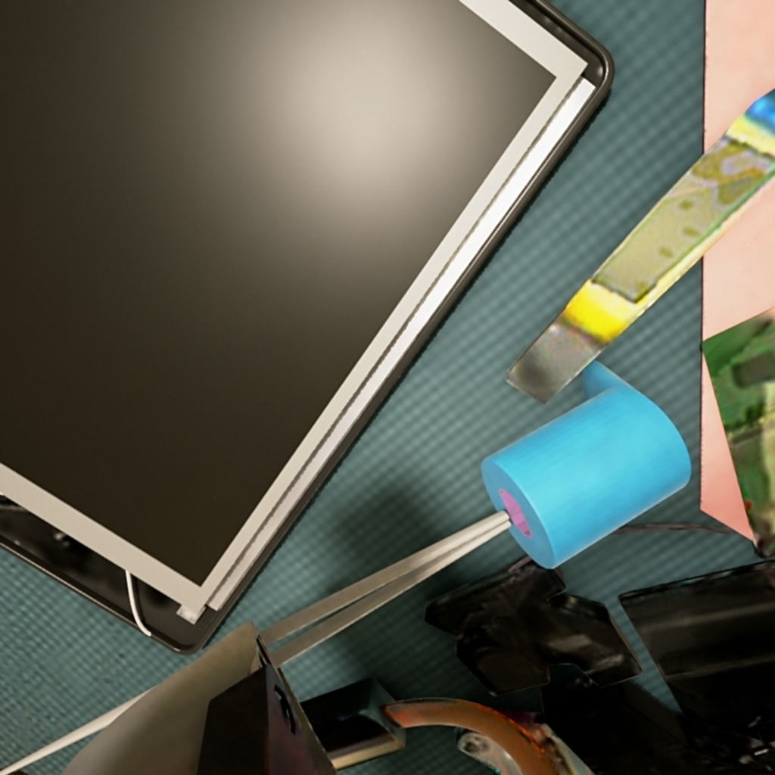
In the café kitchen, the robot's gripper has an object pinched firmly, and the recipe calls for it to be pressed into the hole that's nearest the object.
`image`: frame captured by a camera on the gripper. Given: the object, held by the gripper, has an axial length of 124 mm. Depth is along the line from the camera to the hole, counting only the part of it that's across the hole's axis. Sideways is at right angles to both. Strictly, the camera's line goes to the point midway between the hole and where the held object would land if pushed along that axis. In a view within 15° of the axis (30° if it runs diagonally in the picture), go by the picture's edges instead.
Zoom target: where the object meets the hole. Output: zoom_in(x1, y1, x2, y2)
zoom_in(410, 420, 580, 590)
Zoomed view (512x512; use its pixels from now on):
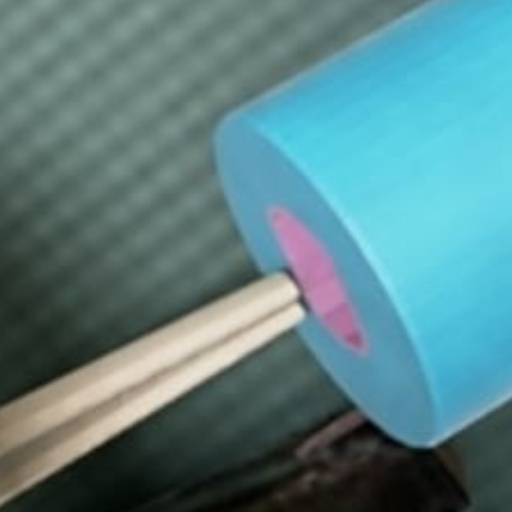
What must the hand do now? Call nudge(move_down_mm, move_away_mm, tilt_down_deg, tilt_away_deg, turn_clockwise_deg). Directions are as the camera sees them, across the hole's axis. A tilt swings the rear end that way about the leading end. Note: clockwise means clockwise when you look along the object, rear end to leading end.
nudge(0.0, 4.8, 1, 0, 0)
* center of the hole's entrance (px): (316, 280)
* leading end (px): (292, 294)
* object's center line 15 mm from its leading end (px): (115, 392)
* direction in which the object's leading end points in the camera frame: [0.89, -0.43, 0.18]
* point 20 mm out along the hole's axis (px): (93, 411)
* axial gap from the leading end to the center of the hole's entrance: 3.5 mm
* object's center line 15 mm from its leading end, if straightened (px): (118, 396)
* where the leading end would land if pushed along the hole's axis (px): (331, 270)
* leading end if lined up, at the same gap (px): (278, 302)
